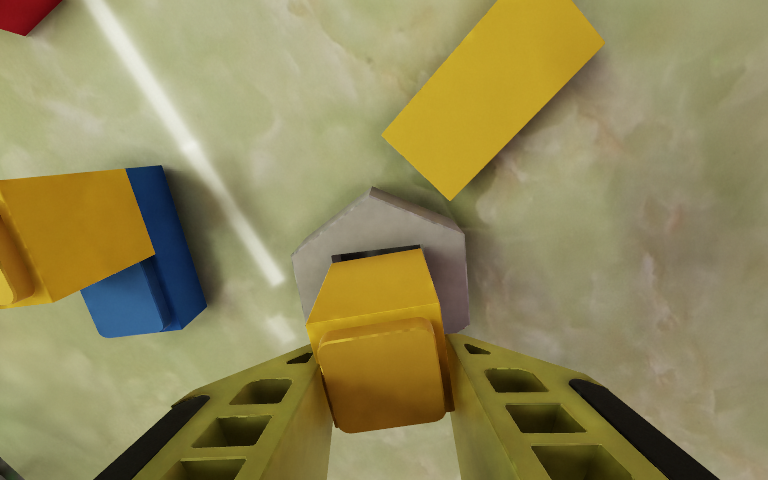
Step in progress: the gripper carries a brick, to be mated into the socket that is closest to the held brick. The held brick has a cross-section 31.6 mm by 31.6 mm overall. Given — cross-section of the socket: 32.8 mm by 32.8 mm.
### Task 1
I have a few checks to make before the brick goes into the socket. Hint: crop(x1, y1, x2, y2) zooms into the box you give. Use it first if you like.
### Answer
crop(260, 180, 510, 430)
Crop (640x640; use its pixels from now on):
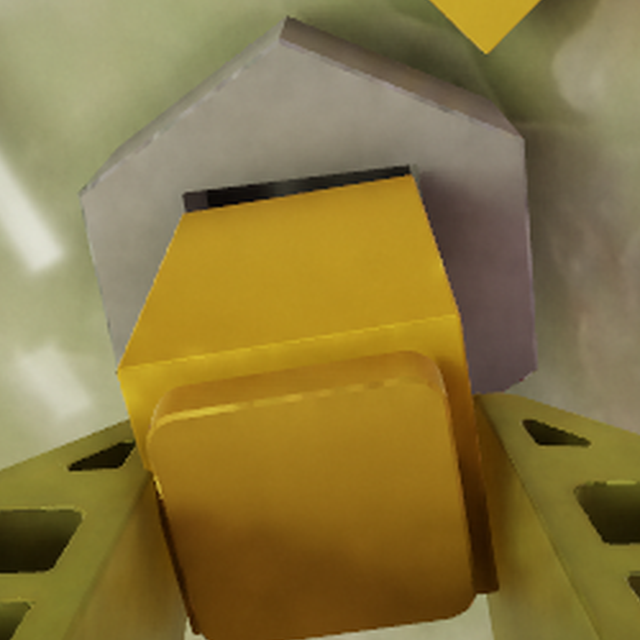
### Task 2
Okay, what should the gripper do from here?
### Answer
Turn the brick 3° clockwise, as seen from its rear end. Then guide it straight in.
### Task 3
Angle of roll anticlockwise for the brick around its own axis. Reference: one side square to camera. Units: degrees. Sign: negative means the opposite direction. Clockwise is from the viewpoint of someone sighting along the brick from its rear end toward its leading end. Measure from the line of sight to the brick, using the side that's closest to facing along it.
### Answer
+10
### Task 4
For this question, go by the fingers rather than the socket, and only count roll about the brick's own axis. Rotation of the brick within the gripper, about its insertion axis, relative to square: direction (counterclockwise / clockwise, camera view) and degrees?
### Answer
counterclockwise, 7°
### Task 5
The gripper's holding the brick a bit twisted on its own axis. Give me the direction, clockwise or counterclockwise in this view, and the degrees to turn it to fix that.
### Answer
Clockwise, 7°
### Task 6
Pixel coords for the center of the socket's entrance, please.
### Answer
(314, 286)
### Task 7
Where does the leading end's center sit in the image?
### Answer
(317, 298)
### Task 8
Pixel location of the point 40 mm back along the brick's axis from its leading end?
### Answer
(316, 499)
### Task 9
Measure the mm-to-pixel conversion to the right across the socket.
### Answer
7.0
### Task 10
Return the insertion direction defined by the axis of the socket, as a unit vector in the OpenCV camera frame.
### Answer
[0.01, -0.29, 0.96]
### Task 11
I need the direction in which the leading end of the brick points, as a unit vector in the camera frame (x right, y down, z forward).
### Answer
[0.00, -0.30, 0.95]
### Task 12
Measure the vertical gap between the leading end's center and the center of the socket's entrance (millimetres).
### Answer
3.2 mm
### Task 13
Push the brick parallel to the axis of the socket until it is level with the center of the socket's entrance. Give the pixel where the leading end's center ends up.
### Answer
(317, 288)
